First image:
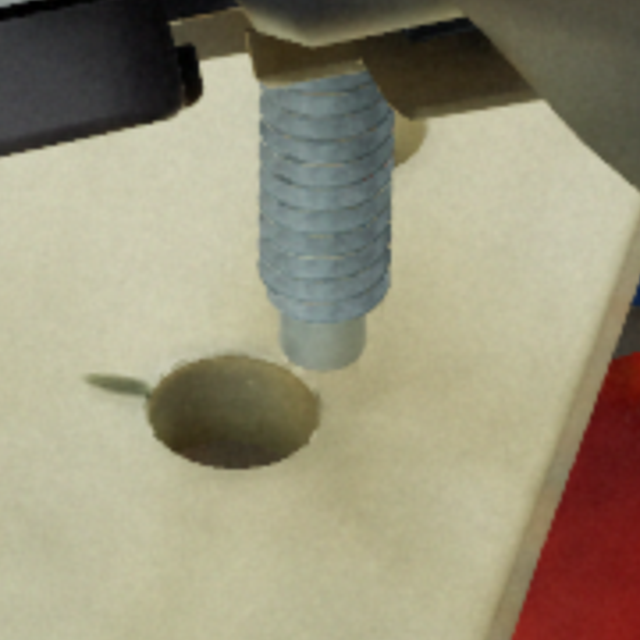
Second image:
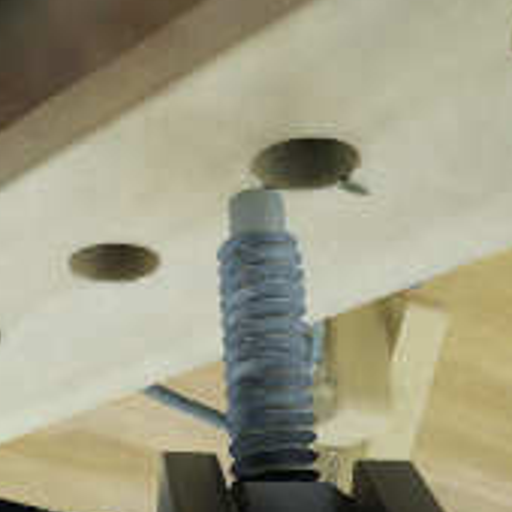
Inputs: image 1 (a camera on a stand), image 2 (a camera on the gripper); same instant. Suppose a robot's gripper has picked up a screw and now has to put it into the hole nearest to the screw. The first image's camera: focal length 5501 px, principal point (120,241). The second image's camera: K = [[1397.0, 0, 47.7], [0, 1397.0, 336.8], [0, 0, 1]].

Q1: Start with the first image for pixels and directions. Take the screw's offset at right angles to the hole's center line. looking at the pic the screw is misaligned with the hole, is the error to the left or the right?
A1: to the right
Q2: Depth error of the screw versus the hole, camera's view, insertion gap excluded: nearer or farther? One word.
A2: farther
